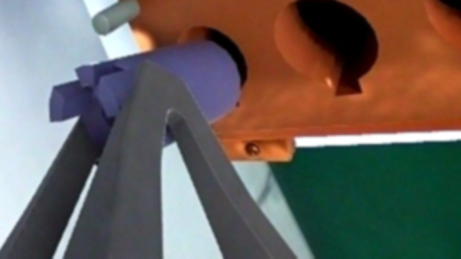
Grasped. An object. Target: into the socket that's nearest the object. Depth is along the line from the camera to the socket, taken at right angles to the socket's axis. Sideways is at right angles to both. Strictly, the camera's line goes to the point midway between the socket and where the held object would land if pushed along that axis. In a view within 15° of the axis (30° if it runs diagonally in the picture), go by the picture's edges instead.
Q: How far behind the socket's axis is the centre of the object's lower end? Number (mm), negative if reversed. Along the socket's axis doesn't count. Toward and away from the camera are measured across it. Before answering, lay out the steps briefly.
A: Leading end at (204, 76), socket at (211, 67)
Gap along the axis ≈ 7.0 mm
Pushed straight in, it lands at (212, 68)
Its miss has a component of 0.8 px away from the viewer
Scale that way ≈ 2.08 px/mm
Offset = 0.8 / 2.08 = 0.4 mm
=> 0.4
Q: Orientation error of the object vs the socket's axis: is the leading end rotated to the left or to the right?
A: right
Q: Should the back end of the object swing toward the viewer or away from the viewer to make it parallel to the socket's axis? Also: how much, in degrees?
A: away, 7°
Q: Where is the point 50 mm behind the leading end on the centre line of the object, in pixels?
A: (114, 109)
